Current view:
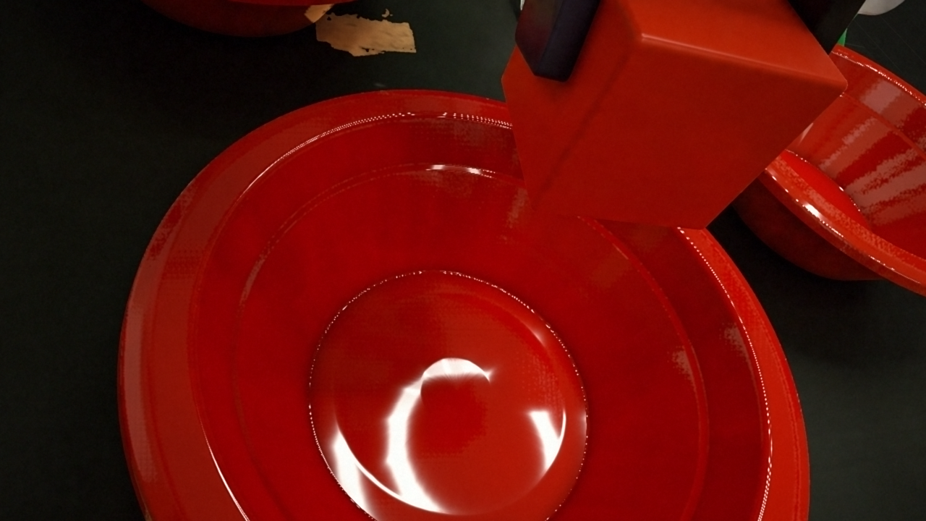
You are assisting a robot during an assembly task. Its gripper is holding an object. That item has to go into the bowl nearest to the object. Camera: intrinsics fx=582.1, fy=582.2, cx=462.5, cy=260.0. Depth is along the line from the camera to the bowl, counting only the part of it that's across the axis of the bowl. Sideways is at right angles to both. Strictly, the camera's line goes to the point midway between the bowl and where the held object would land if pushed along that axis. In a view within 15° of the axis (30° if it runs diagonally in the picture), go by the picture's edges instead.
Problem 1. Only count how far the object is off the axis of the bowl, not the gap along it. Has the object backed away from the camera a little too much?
Yes
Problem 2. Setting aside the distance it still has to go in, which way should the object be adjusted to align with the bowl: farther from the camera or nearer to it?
Nearer
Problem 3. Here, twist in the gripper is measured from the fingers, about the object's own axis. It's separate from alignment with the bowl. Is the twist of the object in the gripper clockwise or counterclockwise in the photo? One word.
counterclockwise
